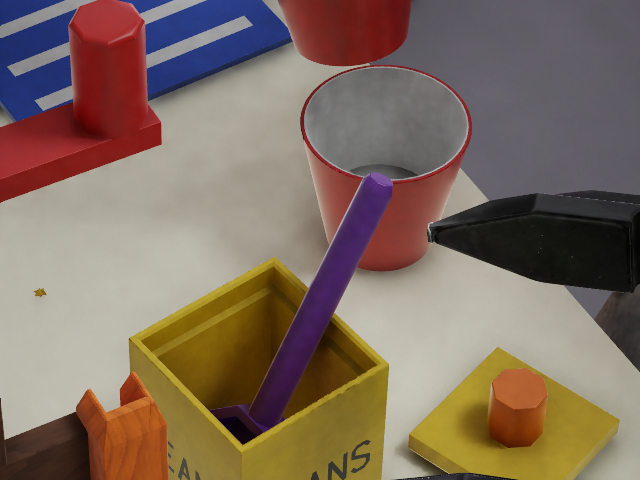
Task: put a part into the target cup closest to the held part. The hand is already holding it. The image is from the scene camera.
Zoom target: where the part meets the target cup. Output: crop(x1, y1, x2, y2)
crop(160, 0, 550, 390)
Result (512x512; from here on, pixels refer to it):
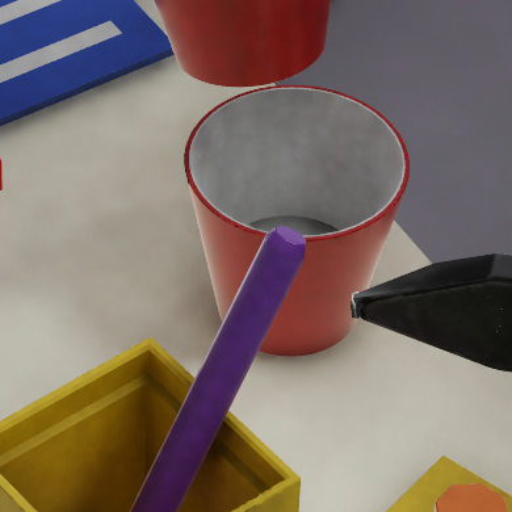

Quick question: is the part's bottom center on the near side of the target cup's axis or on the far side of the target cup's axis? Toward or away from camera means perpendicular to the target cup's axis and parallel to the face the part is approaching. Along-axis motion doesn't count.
Far side

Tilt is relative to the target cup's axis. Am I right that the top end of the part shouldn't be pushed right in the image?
No

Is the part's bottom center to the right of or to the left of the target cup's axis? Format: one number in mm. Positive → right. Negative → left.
-12.3

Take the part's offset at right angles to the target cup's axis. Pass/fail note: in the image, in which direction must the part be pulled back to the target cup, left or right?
Right

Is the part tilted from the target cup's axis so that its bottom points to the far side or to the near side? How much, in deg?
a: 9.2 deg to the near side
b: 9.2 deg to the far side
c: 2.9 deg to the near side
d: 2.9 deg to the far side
a
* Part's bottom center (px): (250, 46)
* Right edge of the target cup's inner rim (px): (403, 166)
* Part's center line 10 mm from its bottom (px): (246, 9)
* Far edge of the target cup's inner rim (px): (300, 88)
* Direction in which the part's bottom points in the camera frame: [0.11, 0.80, 0.60]
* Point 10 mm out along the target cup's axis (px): (298, 129)
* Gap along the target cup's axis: 33.1 mm
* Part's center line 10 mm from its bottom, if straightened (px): (251, 13)
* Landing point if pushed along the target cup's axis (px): (245, 149)
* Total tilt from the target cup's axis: 12.1 deg
